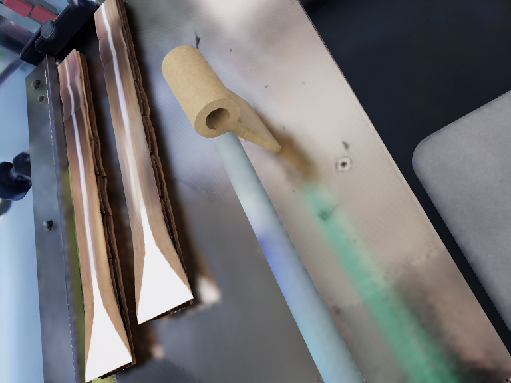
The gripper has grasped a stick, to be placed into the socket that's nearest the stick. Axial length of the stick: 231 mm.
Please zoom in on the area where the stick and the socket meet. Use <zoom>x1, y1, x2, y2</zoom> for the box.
<zoom>160, 60, 320, 220</zoom>
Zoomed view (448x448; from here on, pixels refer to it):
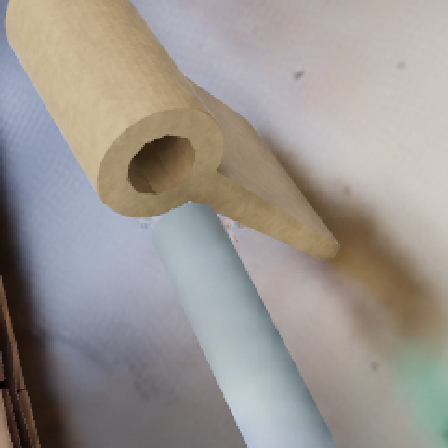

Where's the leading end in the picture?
(185, 228)

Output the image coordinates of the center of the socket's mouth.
(161, 165)

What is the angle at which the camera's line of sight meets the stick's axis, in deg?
52°

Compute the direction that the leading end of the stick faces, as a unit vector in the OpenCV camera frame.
[-0.39, -0.78, 0.49]

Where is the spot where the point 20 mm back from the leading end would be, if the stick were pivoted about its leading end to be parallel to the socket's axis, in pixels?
(234, 306)

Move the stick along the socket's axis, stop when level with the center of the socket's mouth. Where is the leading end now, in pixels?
(164, 196)

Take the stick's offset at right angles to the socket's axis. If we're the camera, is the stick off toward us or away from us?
away from us

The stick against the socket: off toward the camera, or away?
away

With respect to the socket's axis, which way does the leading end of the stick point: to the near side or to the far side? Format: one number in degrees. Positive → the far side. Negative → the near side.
0

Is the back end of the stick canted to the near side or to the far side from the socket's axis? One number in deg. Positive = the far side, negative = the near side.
0

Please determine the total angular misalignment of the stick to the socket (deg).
5°
